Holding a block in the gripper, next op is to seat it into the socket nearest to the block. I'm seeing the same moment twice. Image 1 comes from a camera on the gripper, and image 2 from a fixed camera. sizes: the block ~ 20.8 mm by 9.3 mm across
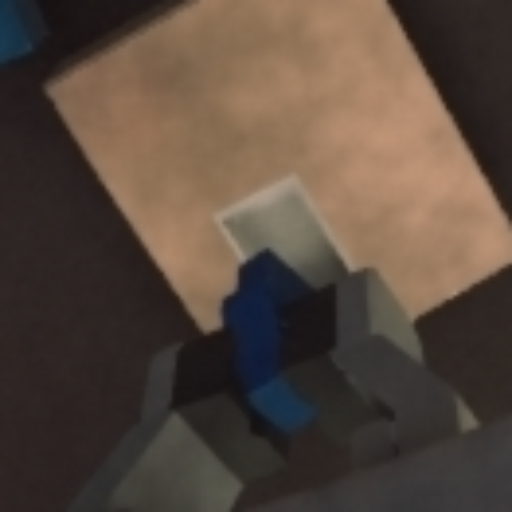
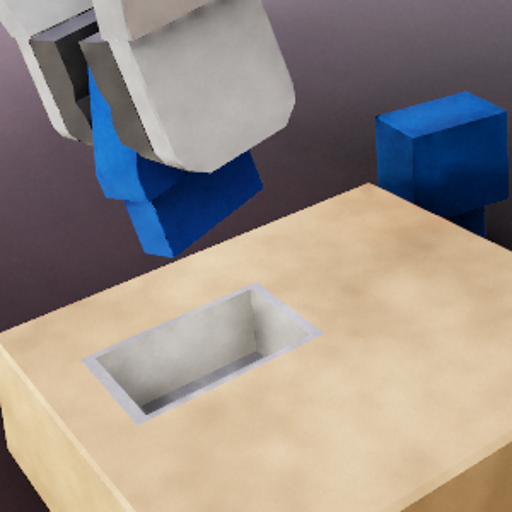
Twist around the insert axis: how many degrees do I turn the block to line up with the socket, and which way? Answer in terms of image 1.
12°, clockwise
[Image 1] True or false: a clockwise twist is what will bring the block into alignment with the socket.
True
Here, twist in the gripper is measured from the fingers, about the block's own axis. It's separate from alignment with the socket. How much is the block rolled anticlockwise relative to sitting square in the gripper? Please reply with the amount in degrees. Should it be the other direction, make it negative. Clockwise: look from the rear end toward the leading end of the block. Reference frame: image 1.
12
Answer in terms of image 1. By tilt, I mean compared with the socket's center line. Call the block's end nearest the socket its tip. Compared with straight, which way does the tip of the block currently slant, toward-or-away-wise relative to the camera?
Toward the camera
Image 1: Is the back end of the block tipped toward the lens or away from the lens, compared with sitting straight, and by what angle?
Away from the lens, 14°
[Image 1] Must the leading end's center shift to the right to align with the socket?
Yes
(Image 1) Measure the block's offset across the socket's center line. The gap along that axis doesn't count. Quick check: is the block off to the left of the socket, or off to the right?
It's off to the left.
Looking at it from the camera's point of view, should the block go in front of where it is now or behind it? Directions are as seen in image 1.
behind
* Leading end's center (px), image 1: [290, 289]
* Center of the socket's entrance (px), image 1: [294, 260]
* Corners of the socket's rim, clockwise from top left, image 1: [221, 221], [293, 181], [365, 296], [296, 335]
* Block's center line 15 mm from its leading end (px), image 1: [288, 351]
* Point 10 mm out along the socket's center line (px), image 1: [298, 282]
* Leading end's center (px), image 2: [206, 219]
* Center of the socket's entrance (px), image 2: [203, 346]
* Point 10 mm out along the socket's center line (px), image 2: [196, 279]
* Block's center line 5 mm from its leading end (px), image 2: [192, 185]
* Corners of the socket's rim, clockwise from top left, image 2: [92, 358], [250, 288], [313, 334], [146, 415]
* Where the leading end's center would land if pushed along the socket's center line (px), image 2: [218, 336]
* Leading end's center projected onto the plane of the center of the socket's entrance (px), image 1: [284, 249]
